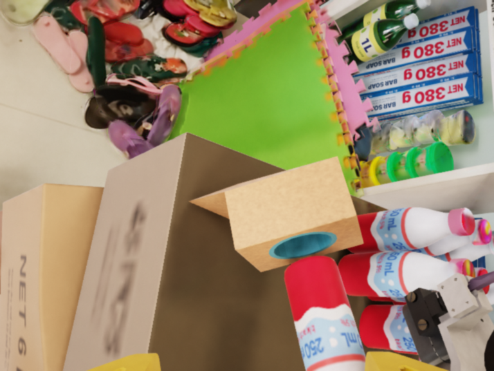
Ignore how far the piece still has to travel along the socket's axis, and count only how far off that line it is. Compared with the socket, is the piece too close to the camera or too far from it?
Too far

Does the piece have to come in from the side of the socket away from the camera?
Yes

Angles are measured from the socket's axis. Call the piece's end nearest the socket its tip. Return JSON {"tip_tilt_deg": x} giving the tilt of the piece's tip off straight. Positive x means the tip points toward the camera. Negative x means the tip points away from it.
{"tip_tilt_deg": -9}

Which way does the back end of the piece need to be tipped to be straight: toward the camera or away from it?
The back end needs to be tipped away from the camera.

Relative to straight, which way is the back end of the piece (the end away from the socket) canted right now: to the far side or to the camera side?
Camera side
